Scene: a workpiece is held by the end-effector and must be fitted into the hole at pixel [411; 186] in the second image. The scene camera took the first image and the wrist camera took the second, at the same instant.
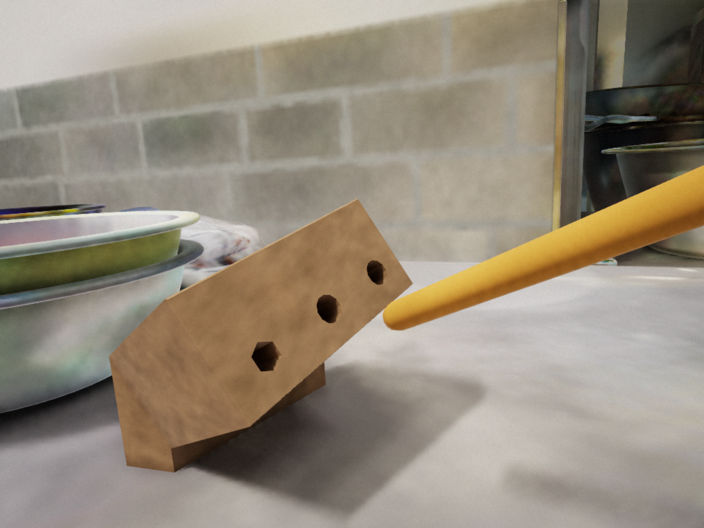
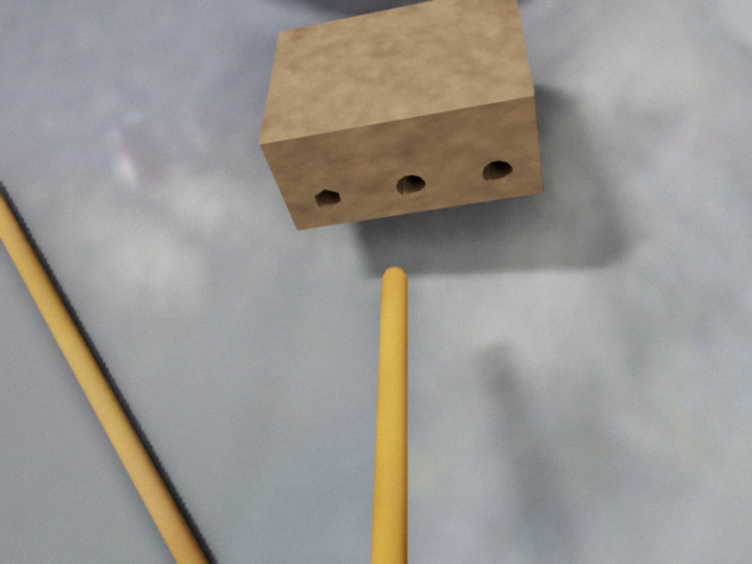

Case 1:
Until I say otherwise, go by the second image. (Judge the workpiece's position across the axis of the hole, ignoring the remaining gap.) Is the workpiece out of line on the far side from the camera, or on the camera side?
On the far side from the camera, 8.6 mm.
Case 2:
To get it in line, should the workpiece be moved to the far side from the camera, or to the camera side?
To the camera side, 8.6 mm.
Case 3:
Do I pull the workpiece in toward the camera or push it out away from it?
Pull it in toward the camera, 8.6 mm.
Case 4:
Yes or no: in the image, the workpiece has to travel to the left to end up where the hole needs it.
No
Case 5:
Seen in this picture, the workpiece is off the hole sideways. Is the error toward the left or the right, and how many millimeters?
Toward the left, 4.3 mm
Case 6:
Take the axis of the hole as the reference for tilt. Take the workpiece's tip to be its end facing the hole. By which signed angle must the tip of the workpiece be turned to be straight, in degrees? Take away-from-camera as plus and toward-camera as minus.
+1.5°
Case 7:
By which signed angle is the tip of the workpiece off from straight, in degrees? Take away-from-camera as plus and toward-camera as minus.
-1.5°
